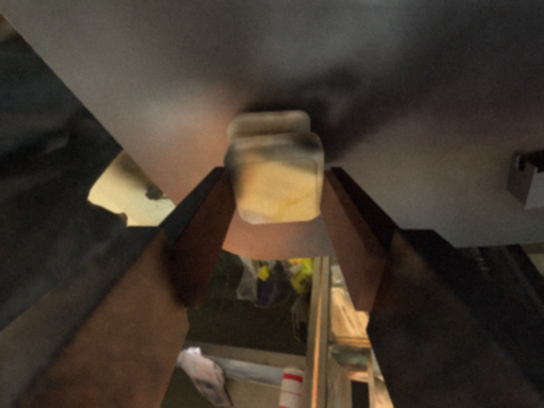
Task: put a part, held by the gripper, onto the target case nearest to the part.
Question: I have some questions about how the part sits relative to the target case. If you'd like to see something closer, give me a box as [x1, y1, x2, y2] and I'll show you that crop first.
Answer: [210, 90, 380, 260]
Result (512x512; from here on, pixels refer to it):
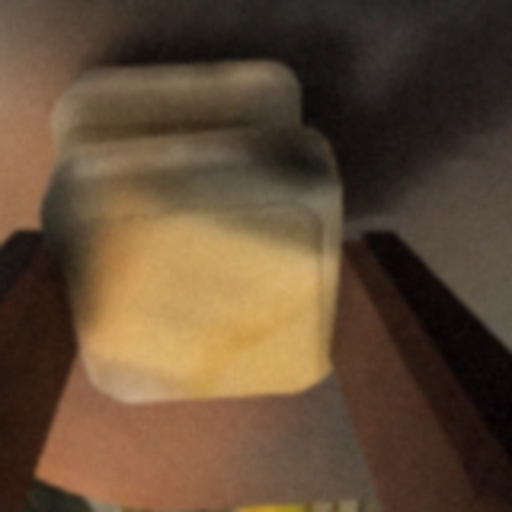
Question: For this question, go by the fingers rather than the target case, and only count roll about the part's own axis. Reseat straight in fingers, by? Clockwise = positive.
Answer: +7°
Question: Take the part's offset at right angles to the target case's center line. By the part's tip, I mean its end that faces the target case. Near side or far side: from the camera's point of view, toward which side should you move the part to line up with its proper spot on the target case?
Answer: Far side
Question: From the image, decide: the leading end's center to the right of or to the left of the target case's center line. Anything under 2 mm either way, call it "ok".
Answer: right
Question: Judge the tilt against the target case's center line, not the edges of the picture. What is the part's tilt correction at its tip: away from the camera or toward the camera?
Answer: The tip needs 4° toward the camera.
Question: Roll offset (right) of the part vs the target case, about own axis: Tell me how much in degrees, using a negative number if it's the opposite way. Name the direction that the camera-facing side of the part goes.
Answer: -1
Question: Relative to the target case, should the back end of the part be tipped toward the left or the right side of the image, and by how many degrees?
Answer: Toward the left side, 9 degrees
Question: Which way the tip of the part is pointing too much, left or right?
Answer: It points too much to the left.
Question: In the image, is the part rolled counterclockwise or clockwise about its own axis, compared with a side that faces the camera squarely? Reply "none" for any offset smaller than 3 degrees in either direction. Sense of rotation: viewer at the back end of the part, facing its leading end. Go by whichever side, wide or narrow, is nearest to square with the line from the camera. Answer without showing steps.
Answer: counterclockwise
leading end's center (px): (200, 250)
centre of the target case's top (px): (173, 219)
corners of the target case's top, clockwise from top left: (47, 120), (277, 114), (282, 305), (95, 298)
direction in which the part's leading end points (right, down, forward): [0.02, -0.68, 0.73]
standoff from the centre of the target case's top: 7.4 mm
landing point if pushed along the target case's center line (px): (210, 219)
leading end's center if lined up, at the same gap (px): (161, 250)
